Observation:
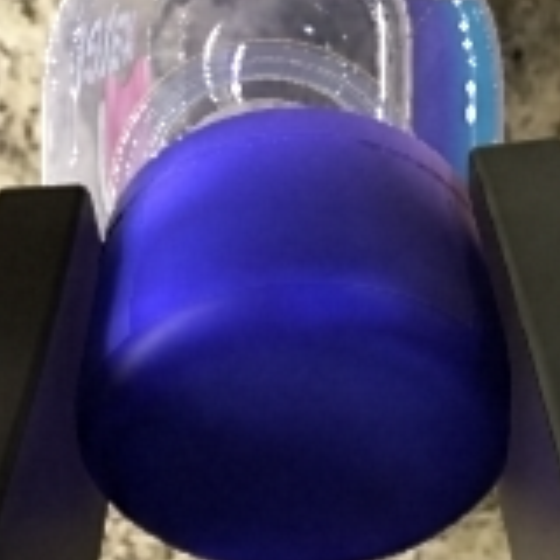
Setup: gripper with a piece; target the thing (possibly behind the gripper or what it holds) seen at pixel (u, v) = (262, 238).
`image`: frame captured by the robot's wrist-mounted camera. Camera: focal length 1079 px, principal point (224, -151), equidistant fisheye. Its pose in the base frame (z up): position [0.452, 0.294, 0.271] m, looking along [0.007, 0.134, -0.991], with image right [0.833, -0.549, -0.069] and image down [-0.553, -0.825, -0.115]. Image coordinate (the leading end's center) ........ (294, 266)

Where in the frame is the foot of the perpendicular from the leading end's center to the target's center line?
(258, 263)

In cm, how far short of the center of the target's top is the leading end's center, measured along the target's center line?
Can't tell exactly when looking along the axis: roughly 0.4 to 1.5 cm. A look from the side would help.

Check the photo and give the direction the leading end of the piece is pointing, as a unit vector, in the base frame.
[0.19, 0.34, -0.92]

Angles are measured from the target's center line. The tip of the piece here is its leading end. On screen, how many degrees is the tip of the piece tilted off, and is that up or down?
23°, up

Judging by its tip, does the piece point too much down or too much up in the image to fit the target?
up

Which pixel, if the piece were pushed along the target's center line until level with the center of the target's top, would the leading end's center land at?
(294, 241)

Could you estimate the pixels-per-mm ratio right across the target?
11.3

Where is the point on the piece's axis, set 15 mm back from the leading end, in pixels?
(298, 396)

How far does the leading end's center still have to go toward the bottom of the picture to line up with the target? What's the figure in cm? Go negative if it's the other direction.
0.0

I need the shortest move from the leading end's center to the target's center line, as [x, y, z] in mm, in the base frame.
[-2.2, 1.8, 0.0]

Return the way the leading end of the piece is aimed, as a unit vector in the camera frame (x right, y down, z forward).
[0.03, -0.28, 0.96]

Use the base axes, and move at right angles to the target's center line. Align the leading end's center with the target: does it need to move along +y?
yes

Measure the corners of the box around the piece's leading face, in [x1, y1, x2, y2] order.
[103, 105, 484, 397]

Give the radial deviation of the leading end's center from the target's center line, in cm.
0.3 cm

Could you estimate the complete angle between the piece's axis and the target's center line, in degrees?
23°
